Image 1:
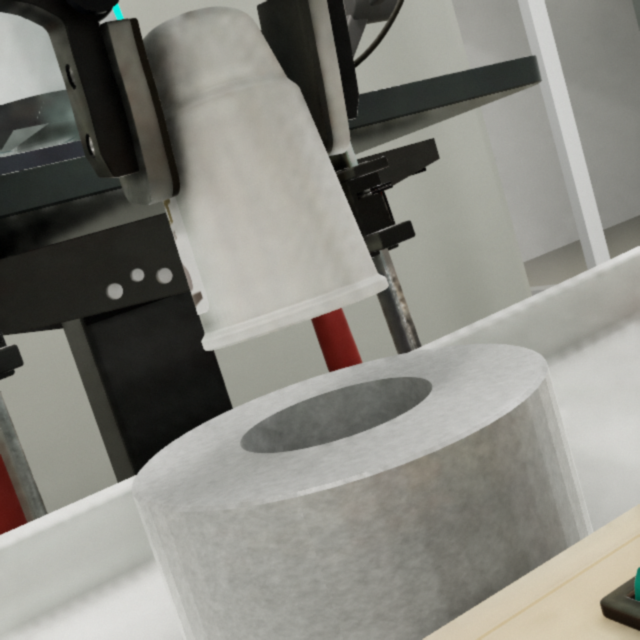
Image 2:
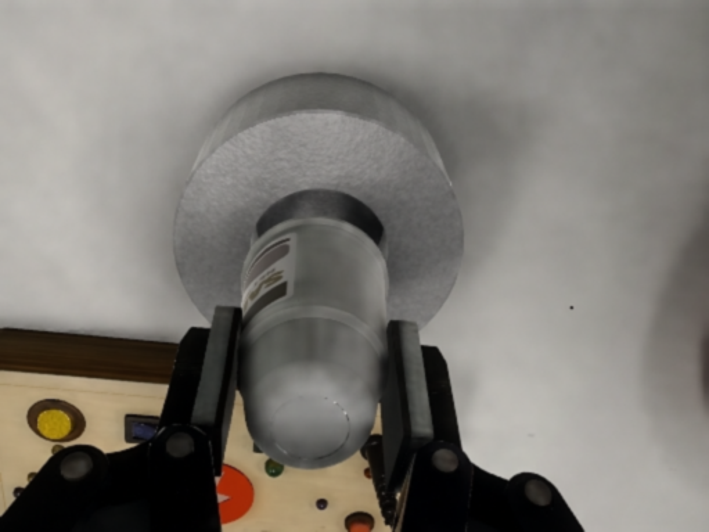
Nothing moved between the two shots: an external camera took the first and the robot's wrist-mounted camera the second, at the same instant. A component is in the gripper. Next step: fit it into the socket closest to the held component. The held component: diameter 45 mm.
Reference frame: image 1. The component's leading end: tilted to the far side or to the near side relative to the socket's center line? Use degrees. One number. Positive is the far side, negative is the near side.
-4
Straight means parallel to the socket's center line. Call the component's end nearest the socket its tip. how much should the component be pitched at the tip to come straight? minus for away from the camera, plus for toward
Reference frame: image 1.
-4°
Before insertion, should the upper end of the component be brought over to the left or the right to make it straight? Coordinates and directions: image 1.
right
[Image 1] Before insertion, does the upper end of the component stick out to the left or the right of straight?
left
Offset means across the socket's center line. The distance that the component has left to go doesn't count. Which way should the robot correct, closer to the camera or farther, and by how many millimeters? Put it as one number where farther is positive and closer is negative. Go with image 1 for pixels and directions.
-1 mm
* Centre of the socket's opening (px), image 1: (335, 412)
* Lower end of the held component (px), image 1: (297, 318)
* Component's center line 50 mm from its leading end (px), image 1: (225, 112)
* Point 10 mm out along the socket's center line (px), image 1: (323, 372)
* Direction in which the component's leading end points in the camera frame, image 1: [0.33, 0.94, 0.05]
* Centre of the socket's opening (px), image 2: (319, 252)
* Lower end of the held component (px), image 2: (315, 283)
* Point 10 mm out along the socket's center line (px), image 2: (319, 267)
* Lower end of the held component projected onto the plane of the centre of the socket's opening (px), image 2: (316, 246)
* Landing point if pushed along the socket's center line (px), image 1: (327, 413)
